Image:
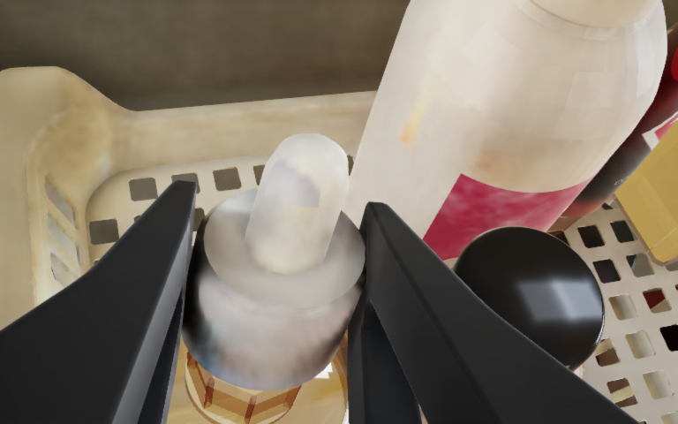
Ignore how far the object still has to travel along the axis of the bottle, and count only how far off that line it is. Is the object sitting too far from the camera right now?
Yes
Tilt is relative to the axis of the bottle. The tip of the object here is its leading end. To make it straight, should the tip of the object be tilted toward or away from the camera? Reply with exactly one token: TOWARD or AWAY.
AWAY
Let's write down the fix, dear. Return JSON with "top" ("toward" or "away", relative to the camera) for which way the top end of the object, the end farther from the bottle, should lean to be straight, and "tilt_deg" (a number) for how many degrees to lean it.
{"top": "toward", "tilt_deg": 14.7}
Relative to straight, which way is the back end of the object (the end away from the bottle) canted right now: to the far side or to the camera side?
Far side
